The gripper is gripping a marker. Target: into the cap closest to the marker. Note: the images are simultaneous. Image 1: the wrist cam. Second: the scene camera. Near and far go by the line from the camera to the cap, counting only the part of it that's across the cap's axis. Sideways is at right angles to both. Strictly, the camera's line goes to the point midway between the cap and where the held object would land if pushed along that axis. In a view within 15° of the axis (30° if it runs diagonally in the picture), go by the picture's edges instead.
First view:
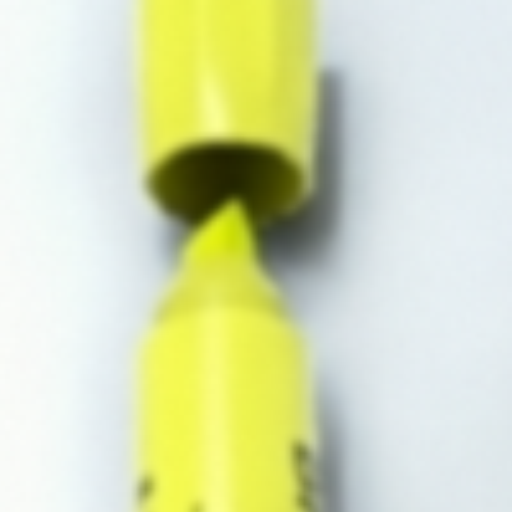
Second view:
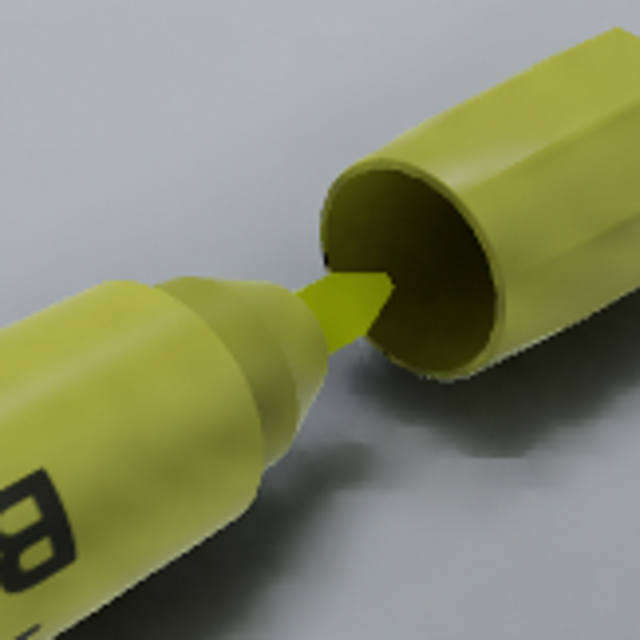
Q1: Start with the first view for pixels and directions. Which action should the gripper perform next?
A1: It's lined up and straight, so push it straight in.
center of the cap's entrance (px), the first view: (227, 185)
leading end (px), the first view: (221, 209)
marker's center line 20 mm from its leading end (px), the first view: (228, 391)
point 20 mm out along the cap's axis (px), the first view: (229, 366)
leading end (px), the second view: (372, 288)
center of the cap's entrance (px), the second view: (409, 271)
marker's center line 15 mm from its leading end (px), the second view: (178, 395)
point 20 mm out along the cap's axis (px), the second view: (146, 416)
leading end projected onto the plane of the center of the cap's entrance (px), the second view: (403, 272)
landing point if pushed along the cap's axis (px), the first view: (221, 187)
